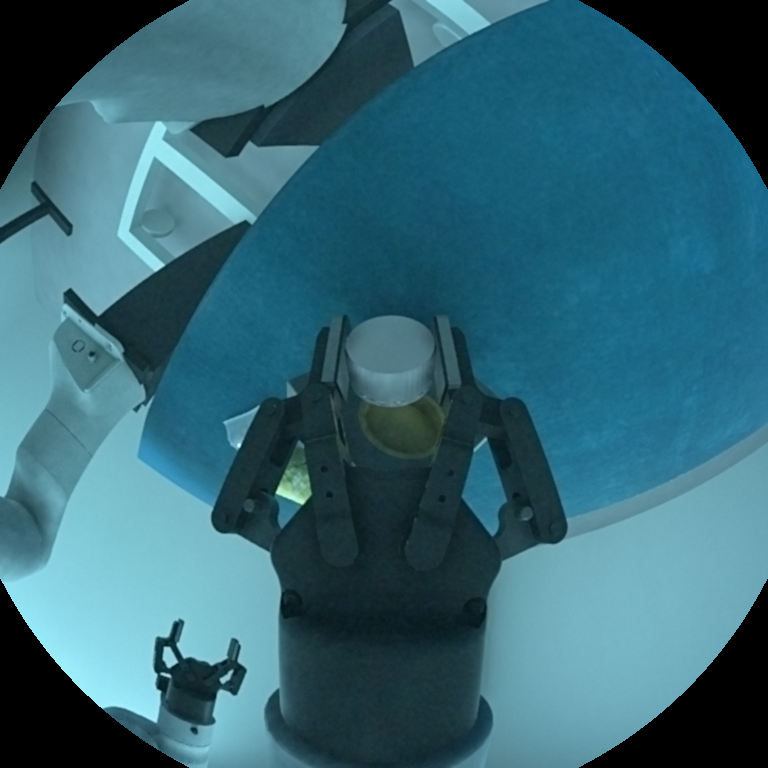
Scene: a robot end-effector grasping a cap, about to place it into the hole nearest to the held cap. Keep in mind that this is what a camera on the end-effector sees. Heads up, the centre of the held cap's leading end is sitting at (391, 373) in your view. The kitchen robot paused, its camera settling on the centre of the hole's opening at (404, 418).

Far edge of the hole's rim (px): (413, 391)
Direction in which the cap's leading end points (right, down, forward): [0.04, 0.66, 0.75]
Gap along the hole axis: 34.1 mm
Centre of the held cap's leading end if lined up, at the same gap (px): (422, 378)
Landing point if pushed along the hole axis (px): (377, 415)

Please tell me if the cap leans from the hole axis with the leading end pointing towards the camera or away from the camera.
Away

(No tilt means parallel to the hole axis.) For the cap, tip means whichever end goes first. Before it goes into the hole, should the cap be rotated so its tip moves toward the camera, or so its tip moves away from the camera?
It should be rotated so its tip moves toward the camera.

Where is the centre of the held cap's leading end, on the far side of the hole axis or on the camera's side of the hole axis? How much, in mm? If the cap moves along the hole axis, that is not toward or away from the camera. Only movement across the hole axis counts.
5.3 mm to the camera's side

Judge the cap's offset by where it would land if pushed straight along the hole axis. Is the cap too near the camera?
Yes

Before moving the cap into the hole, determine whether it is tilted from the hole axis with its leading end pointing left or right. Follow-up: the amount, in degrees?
13° right
